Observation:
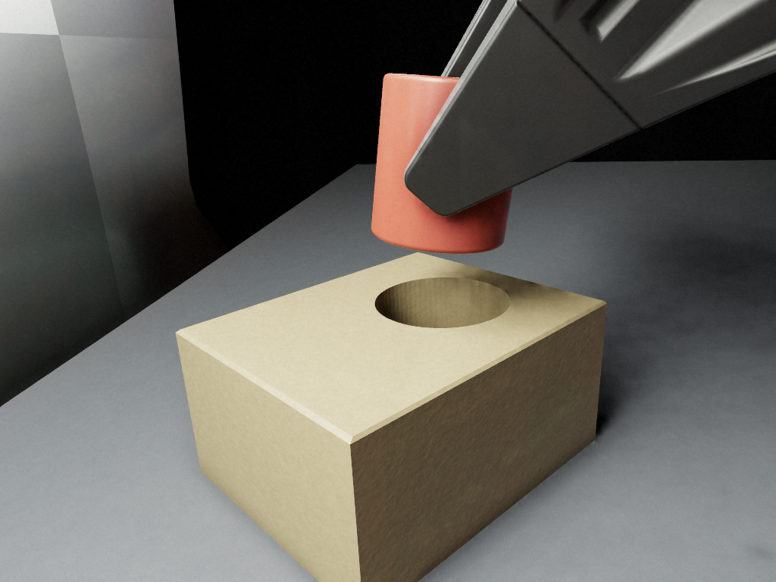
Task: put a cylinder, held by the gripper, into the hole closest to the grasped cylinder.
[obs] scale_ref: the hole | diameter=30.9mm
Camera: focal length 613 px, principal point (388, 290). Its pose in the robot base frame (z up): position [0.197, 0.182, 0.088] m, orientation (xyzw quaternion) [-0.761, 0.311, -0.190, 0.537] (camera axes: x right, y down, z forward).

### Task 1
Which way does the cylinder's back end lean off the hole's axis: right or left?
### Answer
Right

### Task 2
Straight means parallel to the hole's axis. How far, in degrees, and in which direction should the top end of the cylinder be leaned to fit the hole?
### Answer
7° to the left

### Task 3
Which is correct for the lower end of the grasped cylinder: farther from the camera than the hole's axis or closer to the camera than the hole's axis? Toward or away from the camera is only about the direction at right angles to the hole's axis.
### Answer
Closer

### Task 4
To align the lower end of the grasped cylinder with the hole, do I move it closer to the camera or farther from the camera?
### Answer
Farther

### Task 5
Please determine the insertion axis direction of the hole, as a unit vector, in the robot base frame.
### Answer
[0.00, 0.00, -1.00]

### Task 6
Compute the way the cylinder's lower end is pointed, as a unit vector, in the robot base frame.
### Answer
[-0.11, 0.06, -0.99]

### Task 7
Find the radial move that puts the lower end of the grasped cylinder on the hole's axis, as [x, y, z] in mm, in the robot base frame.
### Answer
[2.8, 1.5, 0.0]

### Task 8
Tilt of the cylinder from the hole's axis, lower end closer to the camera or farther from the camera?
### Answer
Closer

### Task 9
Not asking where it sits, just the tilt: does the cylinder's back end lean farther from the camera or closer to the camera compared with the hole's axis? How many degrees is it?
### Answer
2 deg farther

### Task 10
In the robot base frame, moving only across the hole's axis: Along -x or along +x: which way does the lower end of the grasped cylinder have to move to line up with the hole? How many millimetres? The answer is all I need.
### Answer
2.8 mm +x
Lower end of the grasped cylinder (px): (437, 237)
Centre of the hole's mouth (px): (442, 300)
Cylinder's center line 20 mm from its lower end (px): (447, 141)
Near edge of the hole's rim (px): (442, 328)
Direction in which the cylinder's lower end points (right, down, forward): [-0.07, 0.94, 0.32]
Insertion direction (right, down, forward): [0.04, 0.94, 0.35]
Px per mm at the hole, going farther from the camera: 1.6
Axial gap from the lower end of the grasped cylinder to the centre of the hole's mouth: 15.8 mm
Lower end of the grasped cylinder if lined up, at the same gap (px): (441, 233)
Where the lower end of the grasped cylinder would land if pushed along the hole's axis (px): (438, 305)
